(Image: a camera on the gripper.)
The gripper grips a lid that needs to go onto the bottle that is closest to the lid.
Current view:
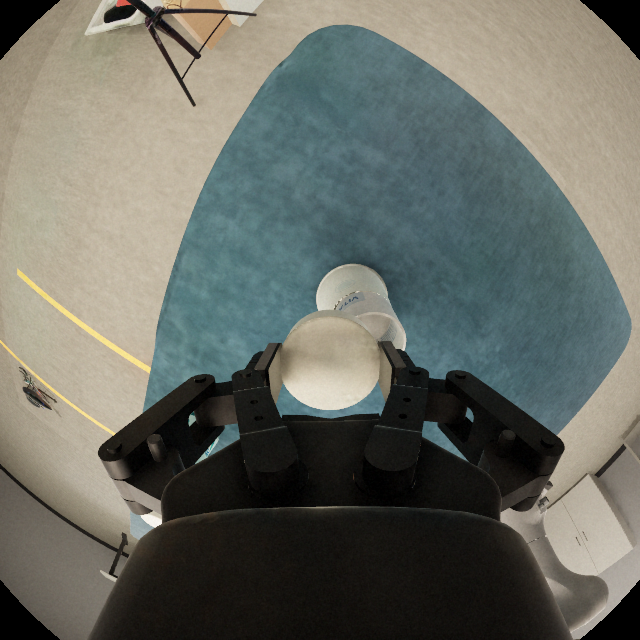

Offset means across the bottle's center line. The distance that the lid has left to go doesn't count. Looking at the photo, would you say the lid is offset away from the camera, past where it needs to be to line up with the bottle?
No
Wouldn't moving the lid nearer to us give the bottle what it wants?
No
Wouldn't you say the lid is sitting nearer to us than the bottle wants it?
Yes
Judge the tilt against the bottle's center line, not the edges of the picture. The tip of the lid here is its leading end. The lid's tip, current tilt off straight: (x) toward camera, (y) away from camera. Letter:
y
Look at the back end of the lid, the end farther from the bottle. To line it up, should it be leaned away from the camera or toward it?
Away
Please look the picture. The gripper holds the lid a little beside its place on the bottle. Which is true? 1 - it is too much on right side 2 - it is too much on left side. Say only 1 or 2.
2
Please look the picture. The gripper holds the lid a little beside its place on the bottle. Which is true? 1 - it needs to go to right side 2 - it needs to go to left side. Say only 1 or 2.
1
